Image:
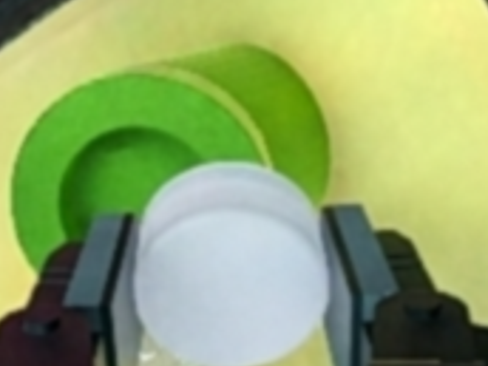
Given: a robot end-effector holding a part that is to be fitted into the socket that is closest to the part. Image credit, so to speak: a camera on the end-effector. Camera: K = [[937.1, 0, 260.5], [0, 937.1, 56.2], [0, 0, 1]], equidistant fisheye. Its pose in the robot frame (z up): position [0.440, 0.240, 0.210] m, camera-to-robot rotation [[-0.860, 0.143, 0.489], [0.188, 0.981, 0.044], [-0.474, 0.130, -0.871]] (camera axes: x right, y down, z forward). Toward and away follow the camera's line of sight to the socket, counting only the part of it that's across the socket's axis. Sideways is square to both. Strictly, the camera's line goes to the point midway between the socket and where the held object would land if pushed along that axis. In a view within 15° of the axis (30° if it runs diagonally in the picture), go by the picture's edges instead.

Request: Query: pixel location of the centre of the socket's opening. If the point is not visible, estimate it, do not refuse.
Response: [138, 207]
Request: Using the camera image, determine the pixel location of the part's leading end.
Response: [229, 242]
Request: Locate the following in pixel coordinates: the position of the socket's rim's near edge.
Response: [169, 133]
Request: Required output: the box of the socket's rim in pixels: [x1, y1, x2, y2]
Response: [58, 126, 220, 285]
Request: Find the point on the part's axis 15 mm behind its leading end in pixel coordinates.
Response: [231, 290]
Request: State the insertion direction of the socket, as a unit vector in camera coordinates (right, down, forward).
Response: [0.03, -0.09, 1.00]
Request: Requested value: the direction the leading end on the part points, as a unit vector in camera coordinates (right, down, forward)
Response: [-0.05, -0.34, 0.94]
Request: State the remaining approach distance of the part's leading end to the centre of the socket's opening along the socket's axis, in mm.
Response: 25 mm
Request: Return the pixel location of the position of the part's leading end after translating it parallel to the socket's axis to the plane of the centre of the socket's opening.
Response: [237, 207]
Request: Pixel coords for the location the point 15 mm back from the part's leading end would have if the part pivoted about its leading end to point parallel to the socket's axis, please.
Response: [223, 268]
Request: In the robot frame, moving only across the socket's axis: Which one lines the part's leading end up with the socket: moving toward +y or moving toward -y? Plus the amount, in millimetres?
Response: -y, 3 mm
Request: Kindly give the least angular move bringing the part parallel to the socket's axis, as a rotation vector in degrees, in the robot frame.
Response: [14, 2, 7]
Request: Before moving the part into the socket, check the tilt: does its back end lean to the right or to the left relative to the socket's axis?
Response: right
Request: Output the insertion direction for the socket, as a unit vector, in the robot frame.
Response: [0.45, -0.03, -0.89]
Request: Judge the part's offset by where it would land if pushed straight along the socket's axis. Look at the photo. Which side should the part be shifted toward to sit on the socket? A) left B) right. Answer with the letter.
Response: A
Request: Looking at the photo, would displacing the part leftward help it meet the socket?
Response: Yes
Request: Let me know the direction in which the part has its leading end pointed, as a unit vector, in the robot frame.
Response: [0.45, -0.31, -0.84]
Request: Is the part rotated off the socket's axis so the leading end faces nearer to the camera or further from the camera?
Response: nearer
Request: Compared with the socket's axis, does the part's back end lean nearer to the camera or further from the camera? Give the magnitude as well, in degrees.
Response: further, 12°
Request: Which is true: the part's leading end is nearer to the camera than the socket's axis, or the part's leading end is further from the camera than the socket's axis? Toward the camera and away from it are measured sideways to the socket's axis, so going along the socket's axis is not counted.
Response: nearer
